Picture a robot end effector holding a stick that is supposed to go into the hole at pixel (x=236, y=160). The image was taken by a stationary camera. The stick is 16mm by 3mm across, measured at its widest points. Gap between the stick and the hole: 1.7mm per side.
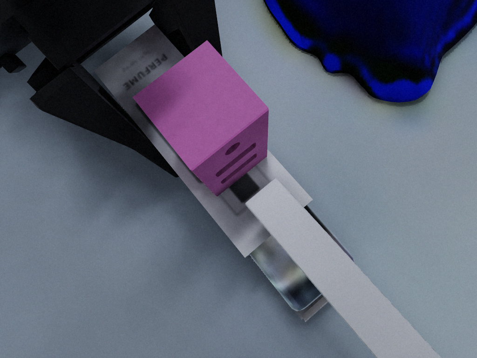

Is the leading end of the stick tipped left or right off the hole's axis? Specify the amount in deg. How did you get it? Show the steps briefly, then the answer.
Leading end at [260, 190]
50 mm back along its center line: [354, 296]
If it were straight, that would be at [349, 297]
The difference has a component of 3.7 px right
At about 2.84 px/mm, that's 3.7 / 2.84 = 1.3 mm
Its tail end leans asin(1.3 / 50) = 1° that way, so its leading end points left
So: left, 1 deg
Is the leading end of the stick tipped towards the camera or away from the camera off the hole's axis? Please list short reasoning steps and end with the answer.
Leading end at [260, 190]
50 mm back along its center line: [354, 296]
If it were straight, that would be at [349, 297]
The difference has a component of 2.5 px towards the camera
At about 0.82 px/mm, that's 2.5 / 0.82 = 3.0 mm
Its tail end leans asin(3.0 / 50) = 3° that way, so its leading end points away from the camera
So: away
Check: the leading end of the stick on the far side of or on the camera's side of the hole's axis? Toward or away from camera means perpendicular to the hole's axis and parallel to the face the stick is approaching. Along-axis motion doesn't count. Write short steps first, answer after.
Leading end at [260, 190], hole at [236, 160]
Gap along the axis ≈ 14.2 mm
Pushed straight in, it lands at [237, 163]
Its miss has a component of 3.5 px away from the camera
Scale that way ≈ 0.63 px/mm
Offset = 3.5 / 0.63 = 5.6 mm
So: far side
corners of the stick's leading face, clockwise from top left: [244, 203], [276, 176], [276, 178], [245, 204]
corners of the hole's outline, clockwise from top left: [215, 174], [255, 141], [256, 146], [217, 177]
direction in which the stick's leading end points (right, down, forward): [-0.63, -0.73, 0.26]
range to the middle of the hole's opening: 12.5 cm
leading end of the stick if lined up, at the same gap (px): [260, 188]
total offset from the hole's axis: 5.6 mm
